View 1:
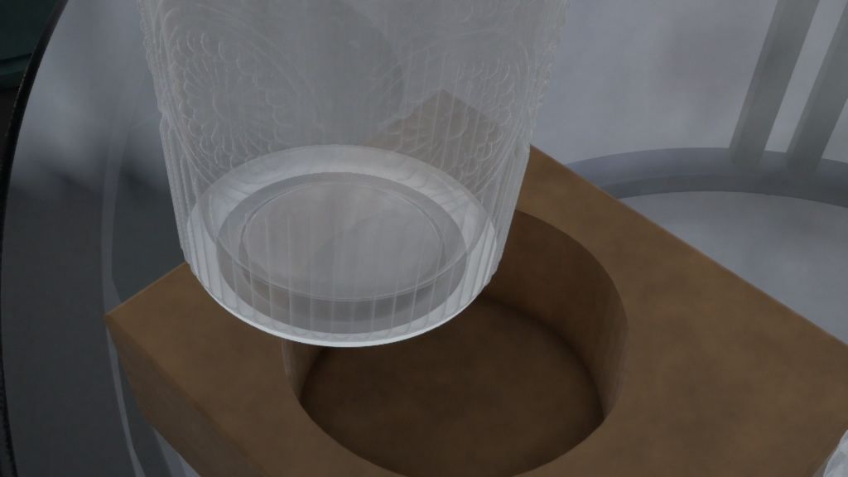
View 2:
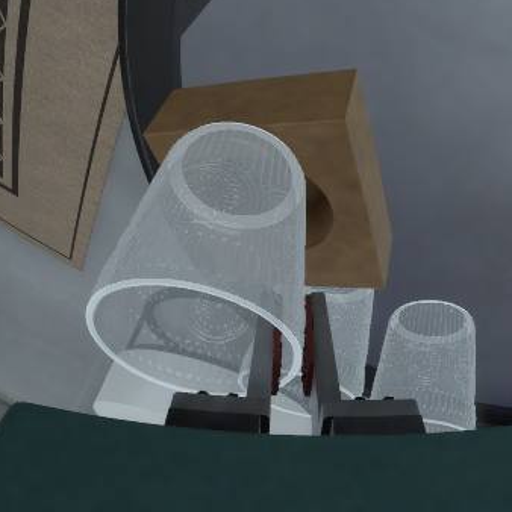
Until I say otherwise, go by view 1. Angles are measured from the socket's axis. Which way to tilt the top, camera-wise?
Toward the camera.
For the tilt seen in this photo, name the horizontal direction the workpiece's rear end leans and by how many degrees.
Right, 5.0°
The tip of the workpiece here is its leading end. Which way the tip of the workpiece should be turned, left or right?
It should be turned to the right.
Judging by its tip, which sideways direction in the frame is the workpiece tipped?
Left
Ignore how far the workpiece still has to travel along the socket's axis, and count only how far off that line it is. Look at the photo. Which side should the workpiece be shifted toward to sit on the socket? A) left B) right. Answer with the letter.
B
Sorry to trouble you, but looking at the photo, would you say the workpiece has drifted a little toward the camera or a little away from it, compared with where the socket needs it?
away
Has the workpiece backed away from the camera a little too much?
Yes
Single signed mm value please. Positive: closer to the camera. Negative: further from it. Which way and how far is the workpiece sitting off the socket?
-18
